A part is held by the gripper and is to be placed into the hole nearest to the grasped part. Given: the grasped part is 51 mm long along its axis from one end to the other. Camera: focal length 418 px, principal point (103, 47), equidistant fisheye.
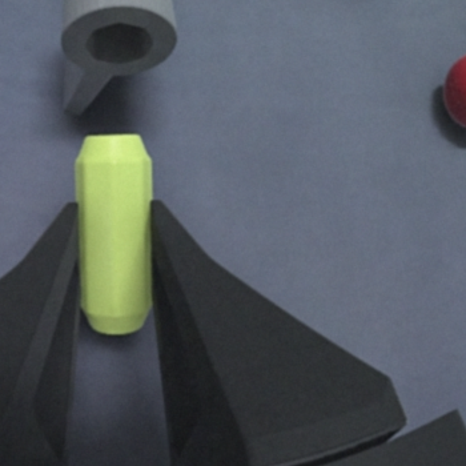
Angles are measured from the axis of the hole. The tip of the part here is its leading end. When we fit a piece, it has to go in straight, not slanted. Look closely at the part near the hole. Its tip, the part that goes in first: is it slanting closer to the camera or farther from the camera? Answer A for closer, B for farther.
A
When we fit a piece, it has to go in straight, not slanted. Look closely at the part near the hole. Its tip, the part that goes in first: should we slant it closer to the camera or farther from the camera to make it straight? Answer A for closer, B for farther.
B
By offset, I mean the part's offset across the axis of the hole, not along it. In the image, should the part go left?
No
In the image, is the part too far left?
Yes
